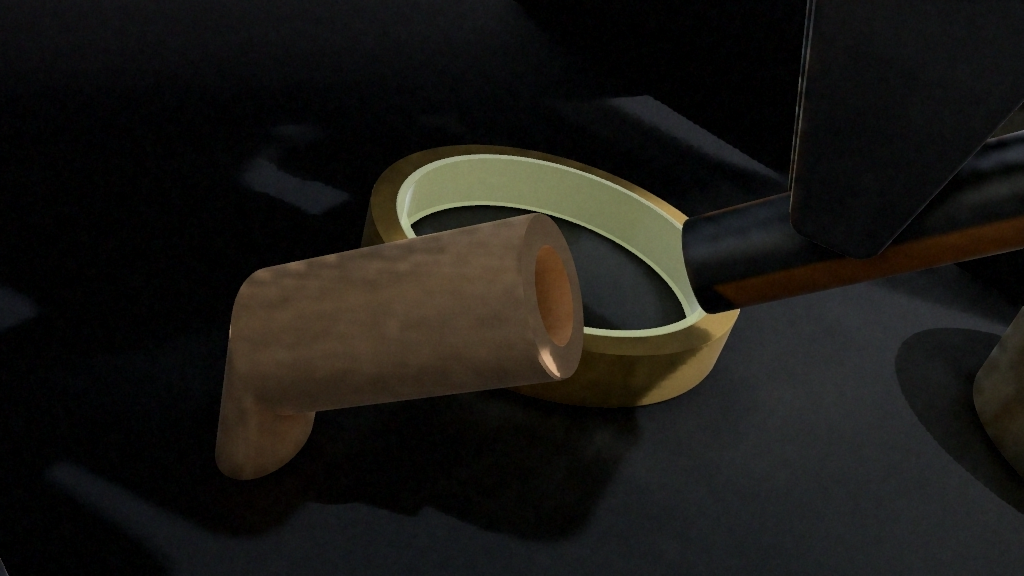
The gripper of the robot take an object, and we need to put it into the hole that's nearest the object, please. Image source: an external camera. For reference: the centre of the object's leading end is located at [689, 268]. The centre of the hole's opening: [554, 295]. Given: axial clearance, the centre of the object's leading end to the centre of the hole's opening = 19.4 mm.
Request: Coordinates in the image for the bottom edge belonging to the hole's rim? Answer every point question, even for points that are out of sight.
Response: [563, 346]

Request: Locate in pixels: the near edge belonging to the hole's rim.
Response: [536, 298]

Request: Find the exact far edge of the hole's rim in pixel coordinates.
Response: [571, 292]

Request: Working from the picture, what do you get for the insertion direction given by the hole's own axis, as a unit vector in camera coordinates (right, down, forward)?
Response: [-0.91, 0.16, 0.38]

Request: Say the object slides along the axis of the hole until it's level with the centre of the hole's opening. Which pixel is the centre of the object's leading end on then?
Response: [562, 289]

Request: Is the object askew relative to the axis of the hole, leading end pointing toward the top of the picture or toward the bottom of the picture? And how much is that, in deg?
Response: down, 4°

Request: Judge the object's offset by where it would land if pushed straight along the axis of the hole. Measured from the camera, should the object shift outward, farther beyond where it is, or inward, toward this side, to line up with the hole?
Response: Inward

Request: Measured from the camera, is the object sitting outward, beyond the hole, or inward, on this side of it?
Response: Outward

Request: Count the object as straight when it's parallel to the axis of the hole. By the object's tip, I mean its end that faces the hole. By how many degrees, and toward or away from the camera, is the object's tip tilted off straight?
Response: 3 degrees, away from the camera.
